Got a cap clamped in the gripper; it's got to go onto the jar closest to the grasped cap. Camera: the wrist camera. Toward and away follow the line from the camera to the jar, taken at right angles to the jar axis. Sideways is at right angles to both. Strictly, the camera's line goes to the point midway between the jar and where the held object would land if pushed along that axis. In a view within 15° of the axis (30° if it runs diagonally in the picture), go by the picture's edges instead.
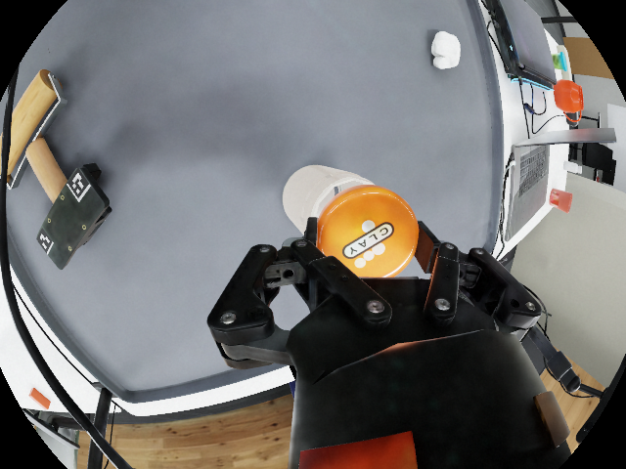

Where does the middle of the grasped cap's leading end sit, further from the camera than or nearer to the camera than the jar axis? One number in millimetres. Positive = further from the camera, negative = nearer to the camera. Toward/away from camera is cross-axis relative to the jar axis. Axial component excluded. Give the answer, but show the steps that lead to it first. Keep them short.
Leading end at [366, 234], jar at [351, 220]
Gap along the axis ≈ 18.9 mm
Pushed straight on, it lands at [353, 226]
Its miss has a component of 4.7 px further from the camera
Scale that way ≈ 1.06 px/mm
Offset = 4.7 / 1.06 = 4.4 mm
Answer: 4.4
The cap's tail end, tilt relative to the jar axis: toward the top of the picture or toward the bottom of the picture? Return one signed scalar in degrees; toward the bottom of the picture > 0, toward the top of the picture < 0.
11
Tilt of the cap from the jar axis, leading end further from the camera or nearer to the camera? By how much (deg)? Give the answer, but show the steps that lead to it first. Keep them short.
Leading end at [366, 234]
10 mm back along its center line: [368, 239]
If it were straight, that would be at [373, 239]
The difference has a component of 3.6 px nearer to the camera
At about 1.11 px/mm, that's 3.6 / 1.11 = 3.2 mm
Its tail end leans asin(3.2 / 10) = 19° that way, so its leading end points further from the camera
Answer: 19 degrees further
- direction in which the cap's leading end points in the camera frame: [0.04, -0.36, 0.93]
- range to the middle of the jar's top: 18.1 cm
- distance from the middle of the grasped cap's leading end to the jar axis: 5.4 mm
